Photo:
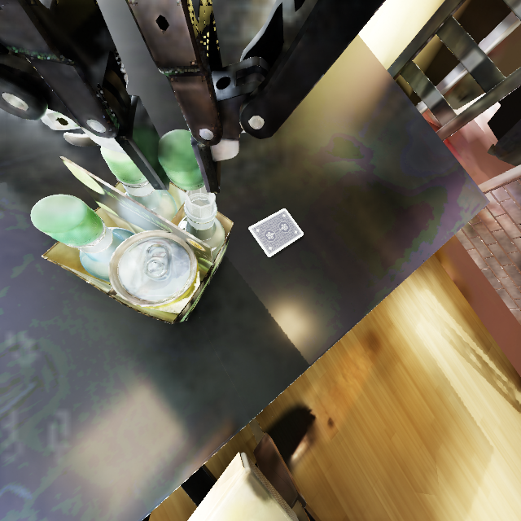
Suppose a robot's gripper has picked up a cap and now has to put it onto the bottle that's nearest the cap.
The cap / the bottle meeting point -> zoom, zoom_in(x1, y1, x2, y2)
zoom_in(130, 120, 250, 240)
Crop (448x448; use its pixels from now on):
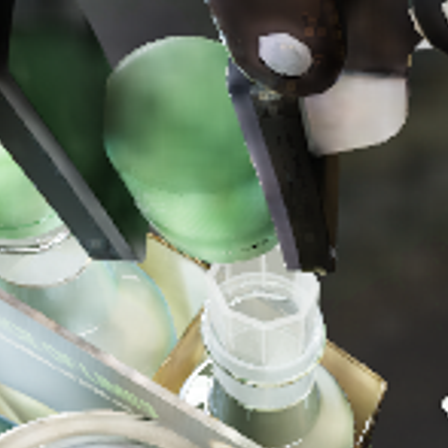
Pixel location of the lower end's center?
(225, 193)
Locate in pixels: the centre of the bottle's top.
(263, 282)
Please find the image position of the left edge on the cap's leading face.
(145, 195)
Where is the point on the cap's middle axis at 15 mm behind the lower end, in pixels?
(197, 130)
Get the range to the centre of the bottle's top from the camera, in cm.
14.8 cm
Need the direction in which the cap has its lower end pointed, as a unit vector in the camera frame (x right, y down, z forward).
[-0.10, 0.13, 0.99]
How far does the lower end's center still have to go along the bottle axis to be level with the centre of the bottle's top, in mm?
20 mm
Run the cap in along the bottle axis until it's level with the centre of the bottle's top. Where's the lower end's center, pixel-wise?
(231, 266)
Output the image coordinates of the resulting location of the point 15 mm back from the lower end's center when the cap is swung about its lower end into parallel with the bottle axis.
(218, 119)
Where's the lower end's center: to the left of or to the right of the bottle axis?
left
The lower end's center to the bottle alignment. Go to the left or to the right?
right
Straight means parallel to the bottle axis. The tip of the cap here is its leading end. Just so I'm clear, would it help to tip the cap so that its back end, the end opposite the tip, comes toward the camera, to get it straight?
No
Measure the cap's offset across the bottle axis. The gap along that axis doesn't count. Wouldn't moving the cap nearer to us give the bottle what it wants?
Yes
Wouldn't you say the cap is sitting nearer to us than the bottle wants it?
No
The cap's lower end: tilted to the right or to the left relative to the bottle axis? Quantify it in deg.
right, 11°
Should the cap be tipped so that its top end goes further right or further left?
right
